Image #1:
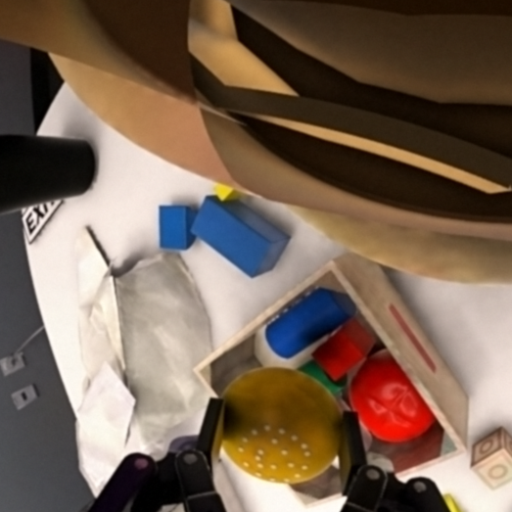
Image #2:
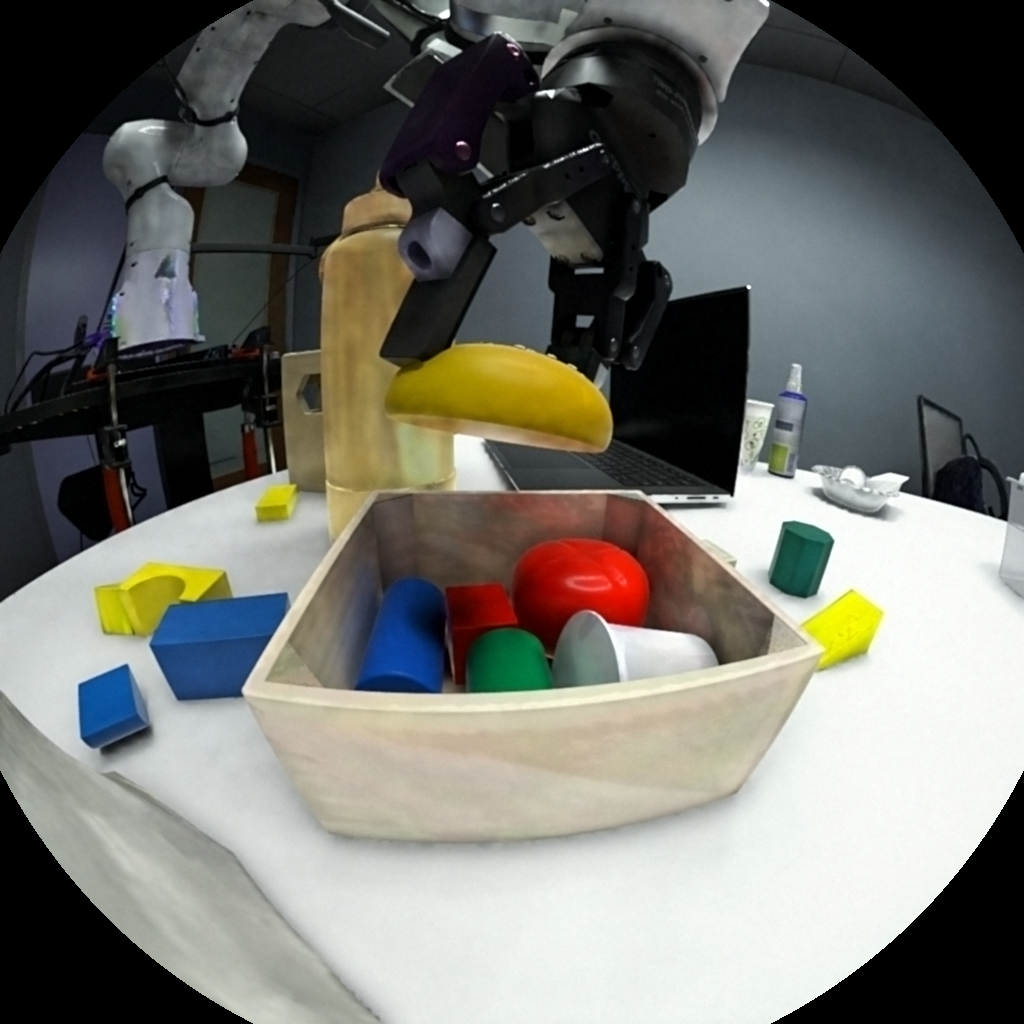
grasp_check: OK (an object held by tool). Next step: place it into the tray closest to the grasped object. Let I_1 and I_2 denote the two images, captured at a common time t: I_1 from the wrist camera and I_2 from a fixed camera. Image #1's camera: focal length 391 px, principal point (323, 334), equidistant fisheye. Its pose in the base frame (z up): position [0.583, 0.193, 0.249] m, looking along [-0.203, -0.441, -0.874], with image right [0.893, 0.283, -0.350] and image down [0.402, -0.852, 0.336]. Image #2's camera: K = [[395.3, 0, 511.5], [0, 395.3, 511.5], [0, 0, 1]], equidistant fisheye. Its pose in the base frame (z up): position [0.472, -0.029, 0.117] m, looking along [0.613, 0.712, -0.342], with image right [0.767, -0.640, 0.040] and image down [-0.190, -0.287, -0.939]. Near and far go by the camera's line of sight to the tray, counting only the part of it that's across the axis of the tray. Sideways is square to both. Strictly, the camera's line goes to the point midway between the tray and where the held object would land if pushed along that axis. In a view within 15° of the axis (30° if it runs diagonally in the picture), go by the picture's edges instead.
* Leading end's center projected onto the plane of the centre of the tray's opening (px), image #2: (492, 546)
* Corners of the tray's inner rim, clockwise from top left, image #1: (198, 371), (332, 267), (457, 449), (305, 505)
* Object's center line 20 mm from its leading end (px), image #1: (272, 444)
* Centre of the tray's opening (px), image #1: (316, 409)
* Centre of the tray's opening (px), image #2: (533, 549)
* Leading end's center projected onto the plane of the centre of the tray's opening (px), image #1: (307, 391)
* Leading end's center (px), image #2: (495, 434)
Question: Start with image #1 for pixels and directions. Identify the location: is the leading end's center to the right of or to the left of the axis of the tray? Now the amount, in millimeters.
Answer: Left, 11 mm
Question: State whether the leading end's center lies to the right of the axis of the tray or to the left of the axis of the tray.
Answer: Left
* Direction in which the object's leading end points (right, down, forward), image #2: [-0.16, 0.98, 0.12]
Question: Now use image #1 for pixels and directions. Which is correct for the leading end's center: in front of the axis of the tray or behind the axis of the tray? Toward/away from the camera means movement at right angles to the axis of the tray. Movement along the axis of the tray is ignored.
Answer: In front
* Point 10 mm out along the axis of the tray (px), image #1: (310, 418)
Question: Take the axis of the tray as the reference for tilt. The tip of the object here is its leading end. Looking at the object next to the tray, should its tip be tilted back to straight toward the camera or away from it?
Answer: Its tip should be tilted back toward the camera.
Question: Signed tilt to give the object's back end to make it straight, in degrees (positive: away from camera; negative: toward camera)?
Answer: +9.0°
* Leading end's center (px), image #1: (280, 422)
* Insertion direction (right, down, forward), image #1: [0.35, -0.34, 0.87]
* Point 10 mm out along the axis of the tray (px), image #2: (534, 520)
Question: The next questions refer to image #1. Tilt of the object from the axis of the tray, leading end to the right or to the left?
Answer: Left
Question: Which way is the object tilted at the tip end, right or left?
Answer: Left
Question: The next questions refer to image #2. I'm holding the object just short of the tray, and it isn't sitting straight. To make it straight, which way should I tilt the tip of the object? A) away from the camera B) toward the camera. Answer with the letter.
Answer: A
